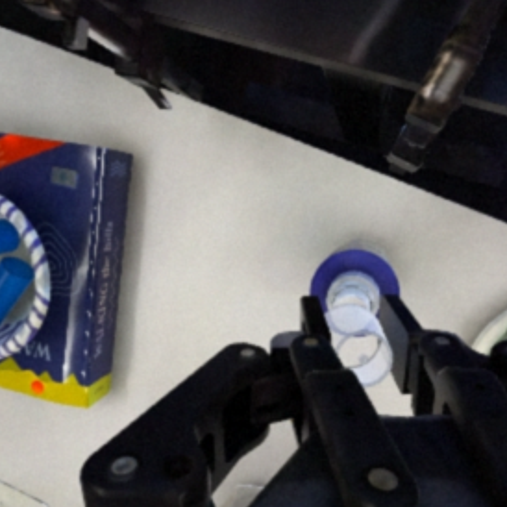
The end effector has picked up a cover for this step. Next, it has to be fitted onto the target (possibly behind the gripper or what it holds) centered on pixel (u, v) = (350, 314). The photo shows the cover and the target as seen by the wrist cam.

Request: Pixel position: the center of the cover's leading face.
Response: (348, 336)
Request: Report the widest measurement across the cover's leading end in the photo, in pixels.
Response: 67 px
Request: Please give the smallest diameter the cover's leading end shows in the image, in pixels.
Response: 65 px
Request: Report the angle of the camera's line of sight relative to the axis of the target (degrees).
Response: 13 deg
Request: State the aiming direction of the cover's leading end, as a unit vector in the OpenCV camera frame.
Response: [0.02, -0.10, 0.99]
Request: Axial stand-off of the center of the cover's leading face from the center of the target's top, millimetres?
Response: Hard to tell from nearly end-on: probably 14 to 35 mm. A side view would settle it.
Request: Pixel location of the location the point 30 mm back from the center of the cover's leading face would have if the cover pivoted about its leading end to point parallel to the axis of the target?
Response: (344, 360)
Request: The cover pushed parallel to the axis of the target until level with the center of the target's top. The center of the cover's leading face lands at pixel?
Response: (351, 320)
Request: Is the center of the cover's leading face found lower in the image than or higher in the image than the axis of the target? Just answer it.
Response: lower
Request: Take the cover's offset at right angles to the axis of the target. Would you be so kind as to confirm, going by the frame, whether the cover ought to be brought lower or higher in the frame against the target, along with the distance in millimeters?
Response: Higher, 2.7 mm
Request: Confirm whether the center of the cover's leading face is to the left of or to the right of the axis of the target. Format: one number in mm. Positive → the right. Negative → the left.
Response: 0.4
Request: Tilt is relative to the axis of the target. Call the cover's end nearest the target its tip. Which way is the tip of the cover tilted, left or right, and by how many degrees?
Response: Left, 11 degrees
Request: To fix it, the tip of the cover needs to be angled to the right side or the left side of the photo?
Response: It needs to be angled to the right side.
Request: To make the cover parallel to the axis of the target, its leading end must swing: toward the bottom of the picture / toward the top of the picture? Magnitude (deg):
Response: up, 2 deg
